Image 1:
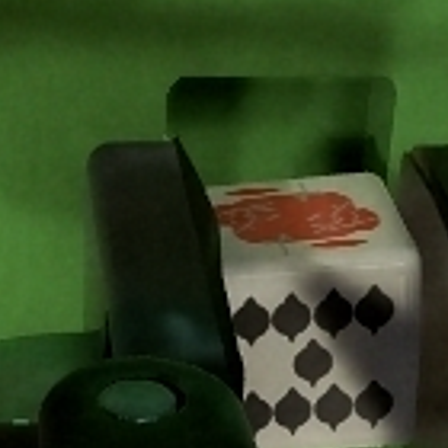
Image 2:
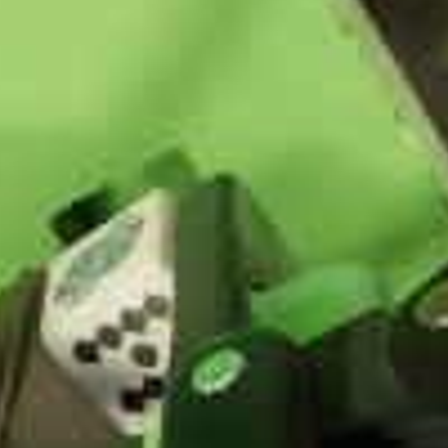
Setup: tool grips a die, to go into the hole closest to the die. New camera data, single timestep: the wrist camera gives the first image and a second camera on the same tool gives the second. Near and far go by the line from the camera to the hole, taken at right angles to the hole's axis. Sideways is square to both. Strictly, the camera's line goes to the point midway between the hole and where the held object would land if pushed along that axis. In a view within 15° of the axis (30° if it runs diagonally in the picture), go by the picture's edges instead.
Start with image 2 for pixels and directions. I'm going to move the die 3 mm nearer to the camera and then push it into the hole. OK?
Not yet. That move goes the wrong way. Roll the die 5° clockwise, as seen from its back end. Shift the die 3 mm further from the camera. Then push it straight in.
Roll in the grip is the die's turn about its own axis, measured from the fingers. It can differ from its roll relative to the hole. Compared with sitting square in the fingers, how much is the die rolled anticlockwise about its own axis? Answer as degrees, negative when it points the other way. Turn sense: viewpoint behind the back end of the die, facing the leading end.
6
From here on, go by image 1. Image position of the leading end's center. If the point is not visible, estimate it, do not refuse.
(277, 269)
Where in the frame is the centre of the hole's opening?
(274, 182)
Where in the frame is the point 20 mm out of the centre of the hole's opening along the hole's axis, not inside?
(313, 290)
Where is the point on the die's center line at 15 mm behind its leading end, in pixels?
(308, 357)
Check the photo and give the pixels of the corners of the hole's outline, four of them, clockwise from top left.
(166, 77), (398, 75), (376, 283), (155, 285)
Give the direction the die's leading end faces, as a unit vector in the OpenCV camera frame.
[-0.02, -0.48, 0.88]
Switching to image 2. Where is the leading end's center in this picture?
(149, 272)
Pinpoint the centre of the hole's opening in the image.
(153, 242)
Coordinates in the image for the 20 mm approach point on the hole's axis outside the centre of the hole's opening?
(148, 334)
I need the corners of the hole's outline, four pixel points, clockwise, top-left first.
(43, 220), (179, 144), (262, 265), (129, 335)
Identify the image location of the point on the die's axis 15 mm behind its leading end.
(145, 348)
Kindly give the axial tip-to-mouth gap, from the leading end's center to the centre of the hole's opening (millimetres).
11 mm
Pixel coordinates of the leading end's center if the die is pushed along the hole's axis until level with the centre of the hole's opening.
(151, 222)
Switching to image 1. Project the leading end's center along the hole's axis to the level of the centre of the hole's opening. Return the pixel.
(256, 209)
